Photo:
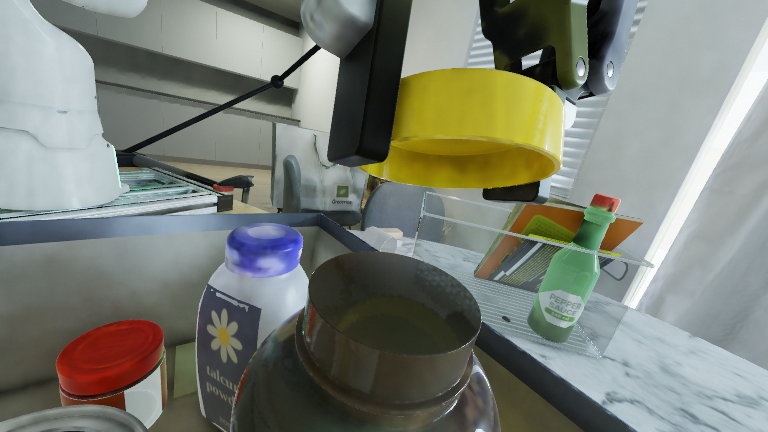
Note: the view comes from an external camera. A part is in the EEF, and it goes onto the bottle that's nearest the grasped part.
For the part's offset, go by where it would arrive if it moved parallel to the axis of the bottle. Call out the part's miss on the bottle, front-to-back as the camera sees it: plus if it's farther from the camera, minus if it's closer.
+12.3 mm

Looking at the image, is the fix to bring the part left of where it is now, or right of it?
The fix is to bring it left.

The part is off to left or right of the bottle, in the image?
Right

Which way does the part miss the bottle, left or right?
right

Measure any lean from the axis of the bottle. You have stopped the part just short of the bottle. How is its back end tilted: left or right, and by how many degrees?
Left, 9°

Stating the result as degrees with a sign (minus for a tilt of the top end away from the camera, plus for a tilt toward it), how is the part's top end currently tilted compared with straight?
-19°

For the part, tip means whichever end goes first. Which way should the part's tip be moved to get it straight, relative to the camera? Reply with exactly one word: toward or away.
away

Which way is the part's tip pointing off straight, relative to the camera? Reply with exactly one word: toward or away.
toward
